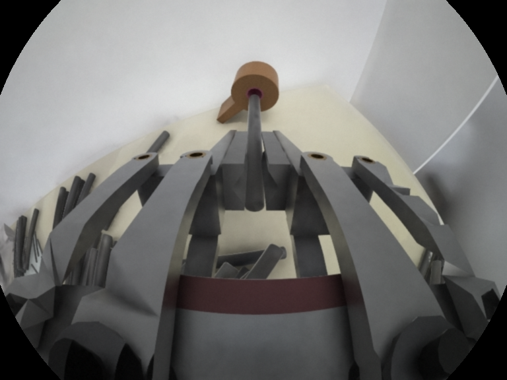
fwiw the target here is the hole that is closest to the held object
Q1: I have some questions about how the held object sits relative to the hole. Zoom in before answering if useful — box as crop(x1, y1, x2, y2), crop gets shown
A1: crop(220, 30, 320, 130)
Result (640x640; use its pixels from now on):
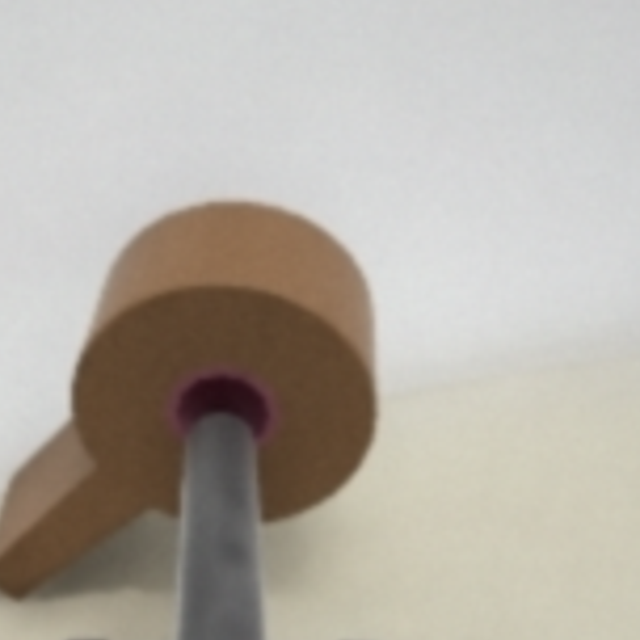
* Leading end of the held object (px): (220, 439)
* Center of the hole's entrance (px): (222, 413)
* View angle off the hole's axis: 34°
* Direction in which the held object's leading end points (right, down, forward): [0.00, -0.79, 0.61]
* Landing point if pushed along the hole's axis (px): (223, 414)
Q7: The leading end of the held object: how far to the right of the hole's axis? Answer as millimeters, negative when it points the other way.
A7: 0.2
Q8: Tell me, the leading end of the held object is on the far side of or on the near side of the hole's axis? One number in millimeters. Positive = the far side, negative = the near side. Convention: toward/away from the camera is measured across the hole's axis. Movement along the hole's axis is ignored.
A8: 0.2
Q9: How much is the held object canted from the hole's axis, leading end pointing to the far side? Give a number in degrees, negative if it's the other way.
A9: 11
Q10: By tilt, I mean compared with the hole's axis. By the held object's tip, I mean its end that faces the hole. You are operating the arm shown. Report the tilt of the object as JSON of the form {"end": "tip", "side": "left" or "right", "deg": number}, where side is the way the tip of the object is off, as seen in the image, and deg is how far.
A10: {"end": "tip", "side": "left", "deg": 3}
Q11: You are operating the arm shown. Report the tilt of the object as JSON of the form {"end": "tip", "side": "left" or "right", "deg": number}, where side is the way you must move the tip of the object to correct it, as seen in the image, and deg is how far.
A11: {"end": "tip", "side": "right", "deg": 3}
